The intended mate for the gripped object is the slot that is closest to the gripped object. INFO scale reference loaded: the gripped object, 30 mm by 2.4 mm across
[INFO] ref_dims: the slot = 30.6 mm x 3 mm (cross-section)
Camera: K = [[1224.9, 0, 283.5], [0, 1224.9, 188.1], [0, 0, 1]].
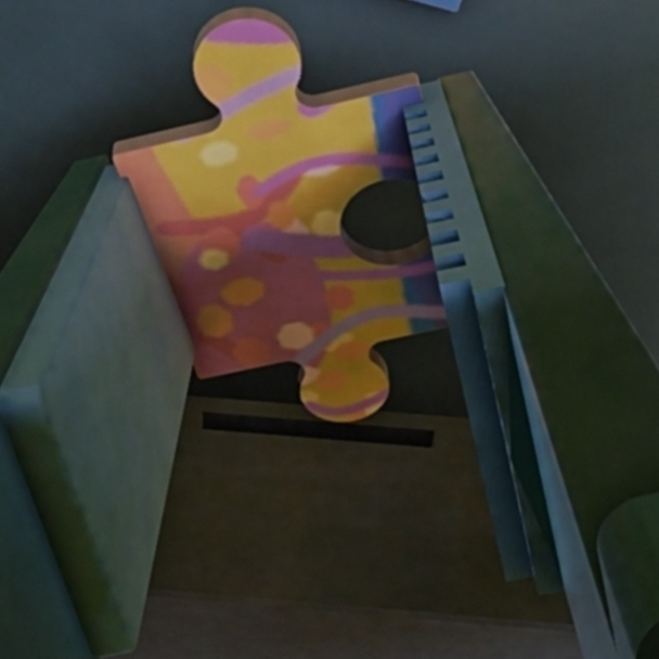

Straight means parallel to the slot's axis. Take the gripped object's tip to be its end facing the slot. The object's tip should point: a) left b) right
a
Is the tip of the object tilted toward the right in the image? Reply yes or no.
yes
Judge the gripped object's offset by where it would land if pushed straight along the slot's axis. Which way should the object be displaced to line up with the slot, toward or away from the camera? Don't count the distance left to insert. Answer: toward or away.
away
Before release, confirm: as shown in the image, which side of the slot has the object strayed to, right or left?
Right
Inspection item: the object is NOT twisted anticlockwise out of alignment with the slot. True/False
False
